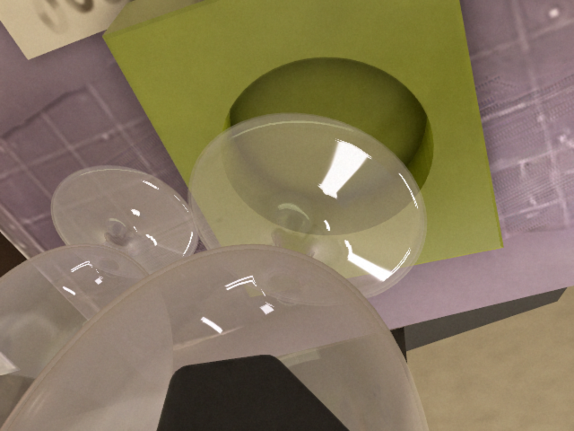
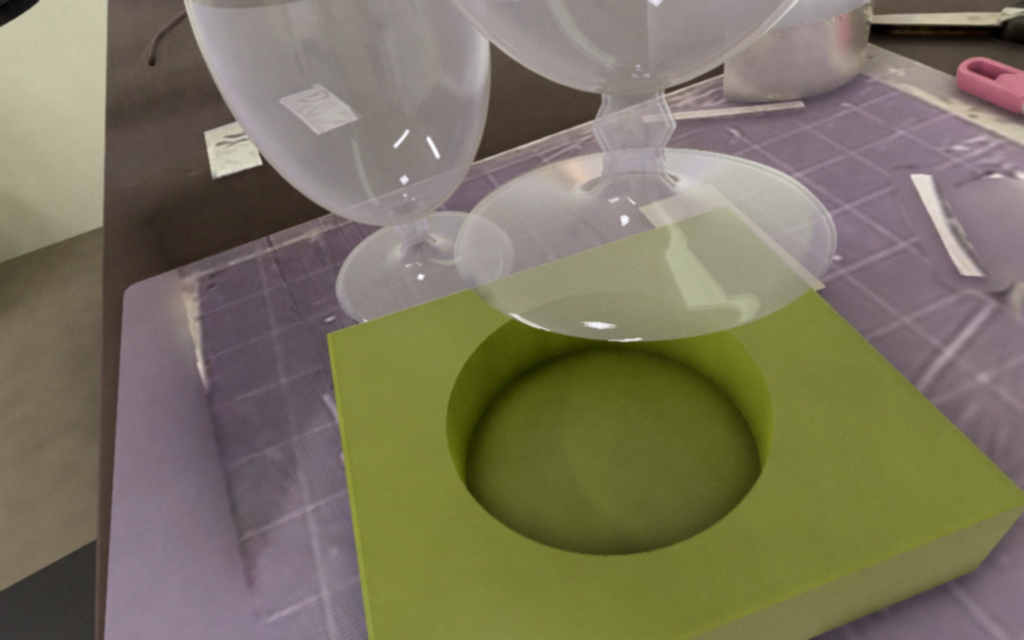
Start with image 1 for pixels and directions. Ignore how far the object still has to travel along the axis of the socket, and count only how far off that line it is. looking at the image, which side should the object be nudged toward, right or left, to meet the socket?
right
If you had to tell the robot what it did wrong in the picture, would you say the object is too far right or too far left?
I'd say it's too far left.
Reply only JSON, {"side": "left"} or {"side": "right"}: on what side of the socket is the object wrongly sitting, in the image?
{"side": "left"}
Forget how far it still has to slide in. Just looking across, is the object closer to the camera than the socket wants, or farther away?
closer
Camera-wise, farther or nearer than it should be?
Nearer
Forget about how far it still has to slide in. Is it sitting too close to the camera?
Yes
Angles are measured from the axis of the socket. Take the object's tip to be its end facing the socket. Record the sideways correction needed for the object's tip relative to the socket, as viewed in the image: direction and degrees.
Left, 8°
